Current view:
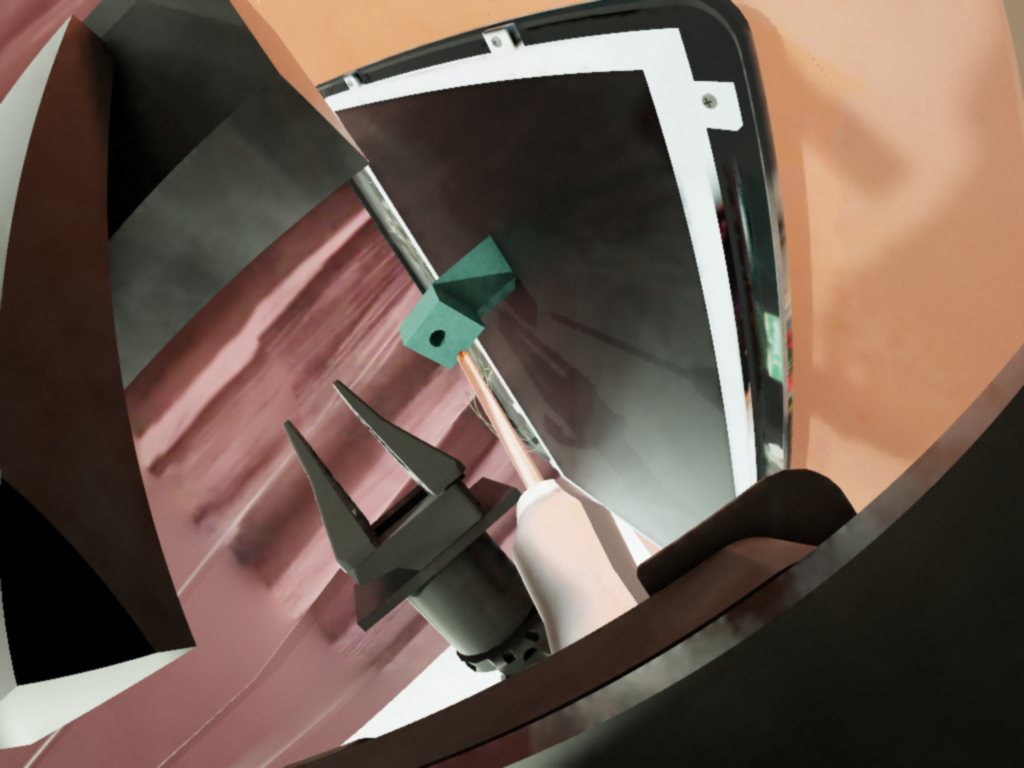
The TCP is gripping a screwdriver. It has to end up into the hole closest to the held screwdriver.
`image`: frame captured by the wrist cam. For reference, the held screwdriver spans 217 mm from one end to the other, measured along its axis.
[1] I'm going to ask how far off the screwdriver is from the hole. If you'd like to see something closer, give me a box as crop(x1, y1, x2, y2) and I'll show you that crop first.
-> crop(400, 290, 500, 390)
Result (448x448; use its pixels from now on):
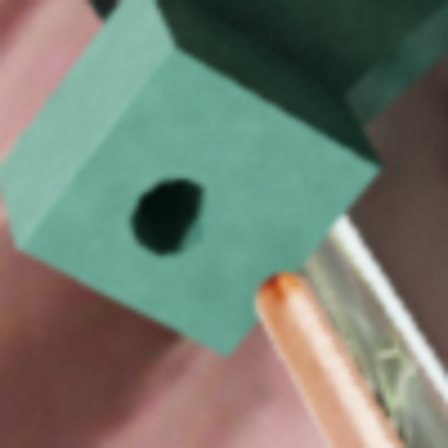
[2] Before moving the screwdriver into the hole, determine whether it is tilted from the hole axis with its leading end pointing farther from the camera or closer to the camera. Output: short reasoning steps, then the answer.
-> If it were straight, the screwdriver would be seen about 35° from end-on
It's seen about 28° from end-on
Its rear end leans 35 - 28 = 7° closer to the camera, so its leading end points farther from the camera
Final answer: farther
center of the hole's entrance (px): (172, 217)
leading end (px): (283, 298)
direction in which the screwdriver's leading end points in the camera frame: [-0.29, -0.47, 0.83]
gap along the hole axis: 21.7 mm
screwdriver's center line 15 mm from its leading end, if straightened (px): (319, 378)
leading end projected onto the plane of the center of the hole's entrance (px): (237, 194)
